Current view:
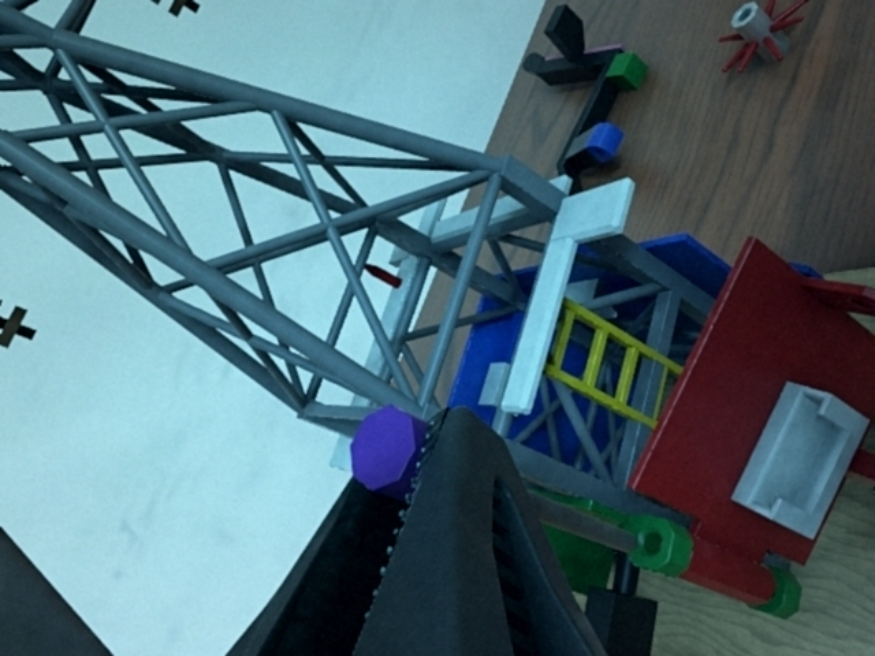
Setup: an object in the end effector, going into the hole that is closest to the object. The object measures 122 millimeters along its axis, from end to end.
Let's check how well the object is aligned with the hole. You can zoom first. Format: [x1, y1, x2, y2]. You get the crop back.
[540, 480, 680, 620]
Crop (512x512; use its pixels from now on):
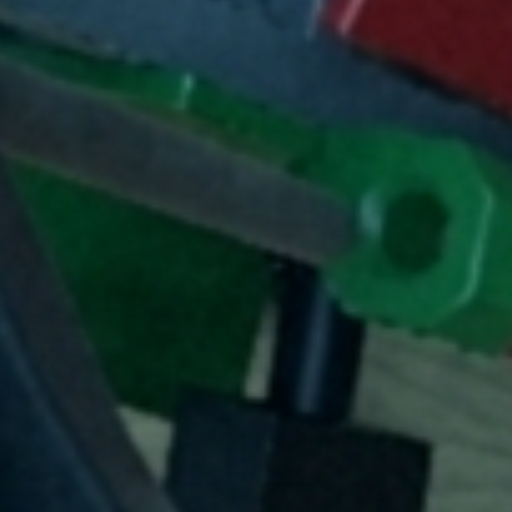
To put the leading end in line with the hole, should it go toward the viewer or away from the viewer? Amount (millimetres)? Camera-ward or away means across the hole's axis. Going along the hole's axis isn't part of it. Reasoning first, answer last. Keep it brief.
Leading end at (347, 237), hole at (402, 227)
Gap along the axis ≈ 3.9 mm
Pushed straight in, it lands at (377, 249)
Its miss has a component of 17.3 px away from the viewer
Scale that way ≈ 9.69 px/mm
Offset = 17.3 / 9.69 = 1.8 mm
So: toward, 1.8 mm
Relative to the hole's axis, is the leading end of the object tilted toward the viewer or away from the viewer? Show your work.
If it were straight, the object would be seen about 41° from end-on
It's seen about 22° from end-on
Its back end leans 41 - 22 = 19° toward the viewer, so its leading end points away from the viewer
So: away
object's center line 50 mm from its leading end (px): (75, 133)
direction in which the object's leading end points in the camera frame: [0.58, 0.37, 0.72]
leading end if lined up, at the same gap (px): (372, 215)
